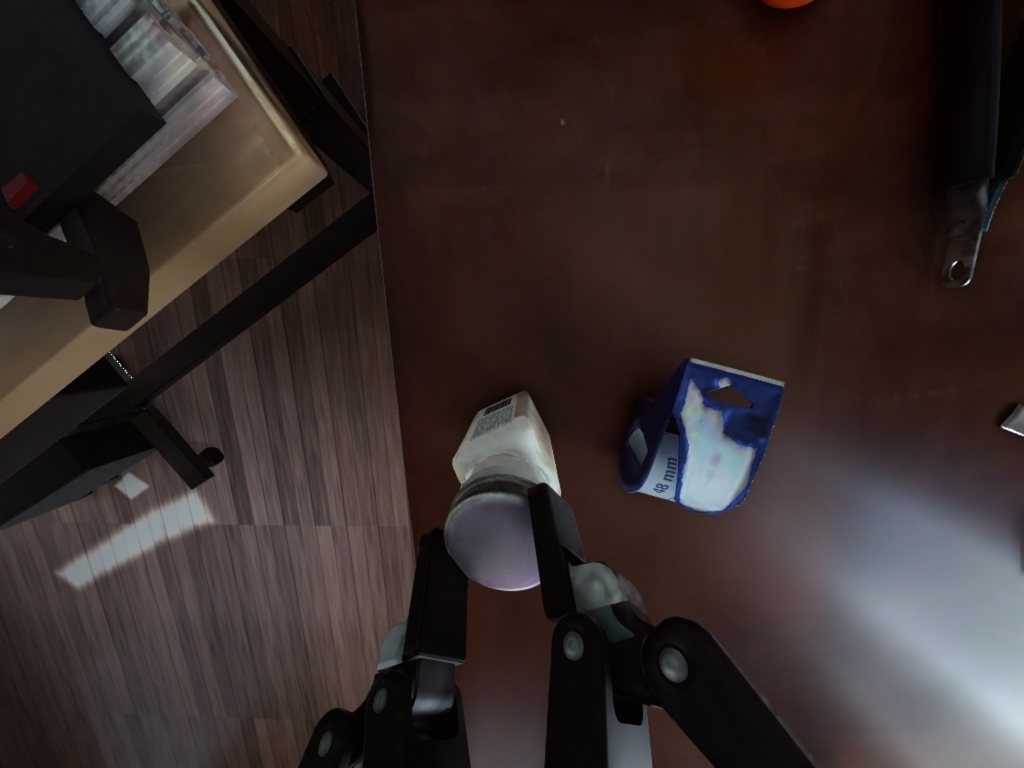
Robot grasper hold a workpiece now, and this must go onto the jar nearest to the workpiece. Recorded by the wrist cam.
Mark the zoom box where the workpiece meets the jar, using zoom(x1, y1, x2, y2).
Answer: zoom(390, 390, 580, 580)
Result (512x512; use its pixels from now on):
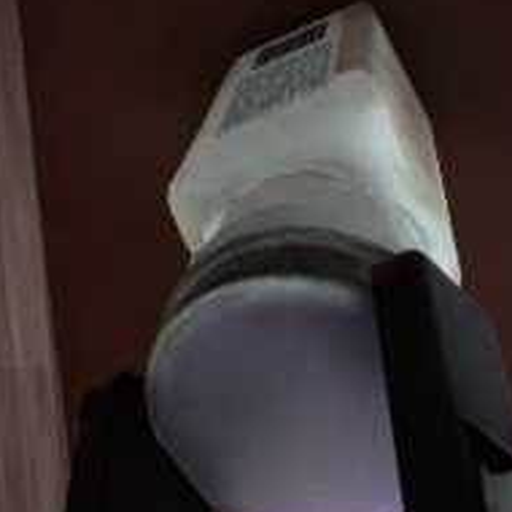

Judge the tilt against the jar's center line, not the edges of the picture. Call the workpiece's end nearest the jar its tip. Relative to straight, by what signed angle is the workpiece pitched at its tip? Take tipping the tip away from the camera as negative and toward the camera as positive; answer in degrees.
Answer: +6.9°

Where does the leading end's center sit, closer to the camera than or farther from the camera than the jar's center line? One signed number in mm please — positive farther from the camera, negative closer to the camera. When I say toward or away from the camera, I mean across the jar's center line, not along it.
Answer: 0.2

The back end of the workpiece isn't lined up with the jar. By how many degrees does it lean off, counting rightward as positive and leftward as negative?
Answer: -5.5°

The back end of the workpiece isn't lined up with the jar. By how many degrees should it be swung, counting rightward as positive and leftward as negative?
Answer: +5.5°

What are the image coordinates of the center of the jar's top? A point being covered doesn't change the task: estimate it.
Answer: (304, 320)

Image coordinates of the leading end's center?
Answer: (314, 360)

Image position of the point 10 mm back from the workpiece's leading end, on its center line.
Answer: (301, 415)

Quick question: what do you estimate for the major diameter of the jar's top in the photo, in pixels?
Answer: 253 px

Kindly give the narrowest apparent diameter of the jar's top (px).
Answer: 227 px

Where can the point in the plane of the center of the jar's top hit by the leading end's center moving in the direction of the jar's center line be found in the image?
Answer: (317, 322)

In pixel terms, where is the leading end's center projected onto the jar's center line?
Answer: (299, 358)

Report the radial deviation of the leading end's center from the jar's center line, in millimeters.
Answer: 2.1 mm
